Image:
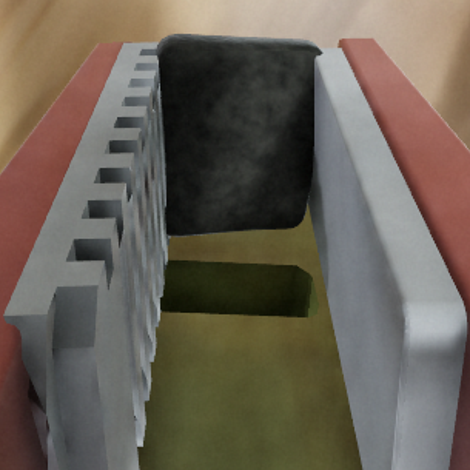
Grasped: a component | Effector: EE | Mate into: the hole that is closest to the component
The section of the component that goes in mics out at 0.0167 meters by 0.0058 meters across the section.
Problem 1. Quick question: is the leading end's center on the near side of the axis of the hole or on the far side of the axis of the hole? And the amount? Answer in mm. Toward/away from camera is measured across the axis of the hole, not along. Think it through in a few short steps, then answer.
Leading end at (232, 228), hole at (222, 286)
Gap along the axis ≈ 8.2 mm
Pushed straight in, it lands at (226, 294)
Its miss has a component of 8.1 px to the near side
Scale that way ≈ 4.98 px/mm
Offset = 8.1 / 4.98 = 1.6 mm
Answer: near side, 1.6 mm

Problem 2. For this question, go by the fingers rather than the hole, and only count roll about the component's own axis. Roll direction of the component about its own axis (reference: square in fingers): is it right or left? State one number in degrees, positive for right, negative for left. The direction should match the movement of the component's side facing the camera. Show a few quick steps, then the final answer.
Across its leading end, its midline runs from (159, 230) to (302, 225)
Square in the fingers, that would run from (159, 224) to (303, 231)
So it's rolled about 9° right
Answer: +9

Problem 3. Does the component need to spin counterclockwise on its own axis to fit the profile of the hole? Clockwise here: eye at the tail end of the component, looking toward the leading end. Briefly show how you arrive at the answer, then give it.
Across its leading end, its midline runs from (159, 230) to (302, 225)
Matched to the hole, that would run from (159, 225) to (303, 231)
So it's rolled about 8° counterclockwise
Answer: no

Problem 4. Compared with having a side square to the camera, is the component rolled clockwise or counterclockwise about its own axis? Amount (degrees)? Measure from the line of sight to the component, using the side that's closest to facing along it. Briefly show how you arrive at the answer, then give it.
Across its leading end, its midline runs from (159, 230) to (302, 225)
Square to the camera, that would run from (159, 222) to (304, 233)
So it's rolled about 11° counterclockwise
Answer: counterclockwise, 11°

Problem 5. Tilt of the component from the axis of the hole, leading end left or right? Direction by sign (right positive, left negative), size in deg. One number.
0

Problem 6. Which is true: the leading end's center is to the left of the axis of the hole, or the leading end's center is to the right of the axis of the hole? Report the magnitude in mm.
right, 0.6 mm

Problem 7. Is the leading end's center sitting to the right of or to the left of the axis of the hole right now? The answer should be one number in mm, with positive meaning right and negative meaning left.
+0.6

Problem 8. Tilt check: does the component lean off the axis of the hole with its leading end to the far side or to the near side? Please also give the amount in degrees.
far side, 5°

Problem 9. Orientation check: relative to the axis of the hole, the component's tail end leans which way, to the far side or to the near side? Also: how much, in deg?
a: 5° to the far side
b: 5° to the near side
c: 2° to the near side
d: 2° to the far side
b

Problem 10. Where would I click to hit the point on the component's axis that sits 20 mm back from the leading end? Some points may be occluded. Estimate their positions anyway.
(245, 53)

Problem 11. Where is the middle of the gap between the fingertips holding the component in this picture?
(238, 127)

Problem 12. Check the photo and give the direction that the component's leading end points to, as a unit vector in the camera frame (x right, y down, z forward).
[-0.08, 0.93, 0.36]

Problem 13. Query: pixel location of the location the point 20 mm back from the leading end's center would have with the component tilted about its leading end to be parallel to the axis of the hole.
(246, 48)
